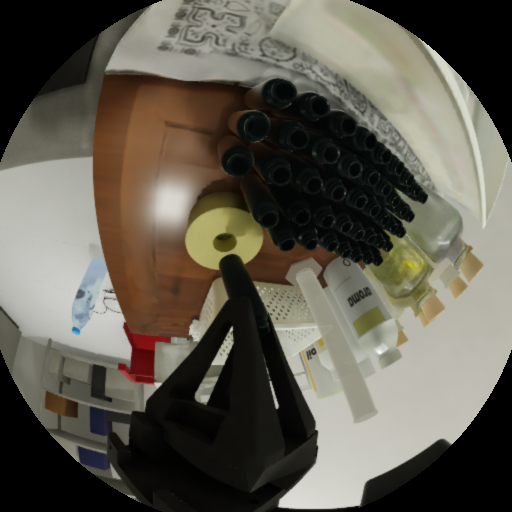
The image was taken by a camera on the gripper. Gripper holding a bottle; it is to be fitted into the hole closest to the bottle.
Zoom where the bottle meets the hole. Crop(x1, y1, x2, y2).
crop(180, 210, 300, 330)
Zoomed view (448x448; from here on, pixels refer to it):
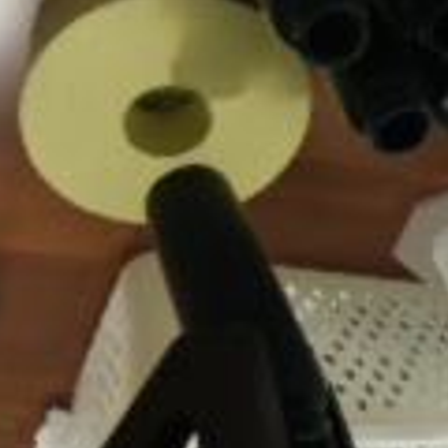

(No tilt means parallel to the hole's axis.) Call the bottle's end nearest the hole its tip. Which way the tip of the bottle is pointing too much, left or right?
It points too much to the left.

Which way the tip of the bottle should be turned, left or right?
It should be turned to the right.

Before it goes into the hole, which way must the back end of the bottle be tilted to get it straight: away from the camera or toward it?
The back end must be tilted 8° away from the camera.

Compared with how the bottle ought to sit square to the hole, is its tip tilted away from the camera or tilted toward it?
Away from the camera

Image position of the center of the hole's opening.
[167, 123]

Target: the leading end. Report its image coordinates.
[188, 201]

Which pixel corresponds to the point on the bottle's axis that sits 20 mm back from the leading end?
[213, 264]

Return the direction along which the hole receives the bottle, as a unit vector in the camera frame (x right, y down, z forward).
[-0.21, -0.67, 0.71]

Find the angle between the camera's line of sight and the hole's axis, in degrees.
39

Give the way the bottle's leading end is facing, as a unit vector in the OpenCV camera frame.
[-0.33, -0.54, 0.77]

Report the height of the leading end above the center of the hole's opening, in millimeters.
26.7

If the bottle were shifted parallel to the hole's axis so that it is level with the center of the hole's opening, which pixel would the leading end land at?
[175, 120]

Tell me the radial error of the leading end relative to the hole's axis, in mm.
2.0
